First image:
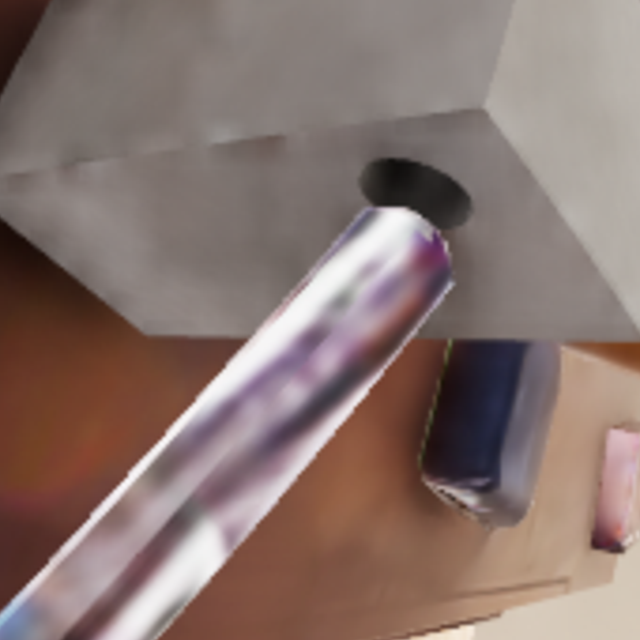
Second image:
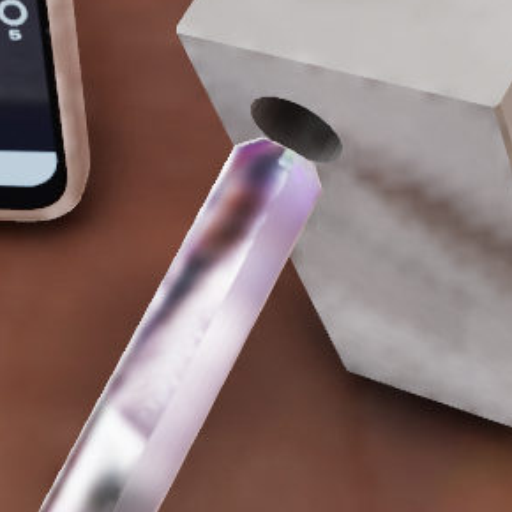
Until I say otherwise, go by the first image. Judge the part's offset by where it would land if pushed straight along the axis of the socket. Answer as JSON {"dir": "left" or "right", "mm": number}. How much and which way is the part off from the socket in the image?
{"dir": "right", "mm": 1.8}
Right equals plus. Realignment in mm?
-1.8 mm
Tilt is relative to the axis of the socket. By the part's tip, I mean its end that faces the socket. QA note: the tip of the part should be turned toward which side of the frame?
Left
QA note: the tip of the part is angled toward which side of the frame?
Right
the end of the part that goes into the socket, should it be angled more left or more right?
left
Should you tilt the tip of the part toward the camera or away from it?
away
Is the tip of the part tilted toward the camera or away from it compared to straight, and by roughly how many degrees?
Toward the camera, 6°
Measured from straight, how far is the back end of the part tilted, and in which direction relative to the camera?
6°, away from the camera
